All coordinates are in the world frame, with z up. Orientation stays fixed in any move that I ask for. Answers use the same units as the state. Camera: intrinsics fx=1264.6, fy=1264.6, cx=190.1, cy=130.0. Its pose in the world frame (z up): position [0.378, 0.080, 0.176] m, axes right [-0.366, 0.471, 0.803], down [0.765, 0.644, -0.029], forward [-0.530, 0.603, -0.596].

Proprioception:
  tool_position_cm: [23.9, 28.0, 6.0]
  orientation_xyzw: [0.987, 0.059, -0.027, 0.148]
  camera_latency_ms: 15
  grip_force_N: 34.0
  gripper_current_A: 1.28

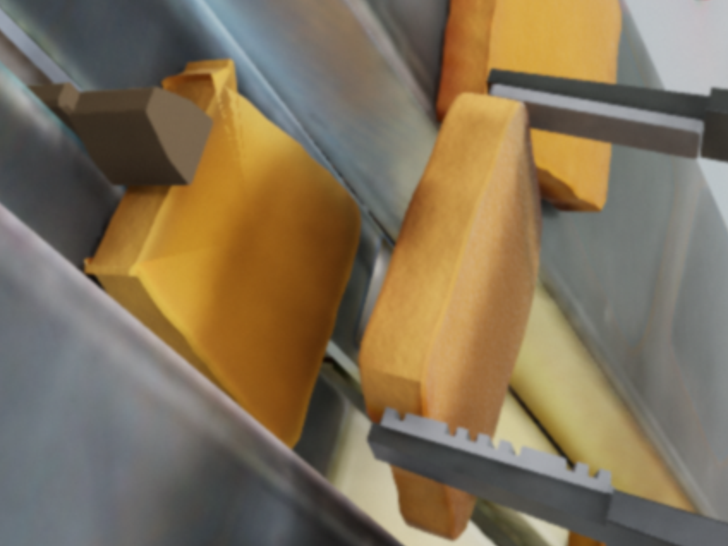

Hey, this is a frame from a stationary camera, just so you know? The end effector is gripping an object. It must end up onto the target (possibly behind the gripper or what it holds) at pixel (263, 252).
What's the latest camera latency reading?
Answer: 15 ms
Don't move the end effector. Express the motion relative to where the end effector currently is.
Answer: [0.0, 0.0, 0.0]
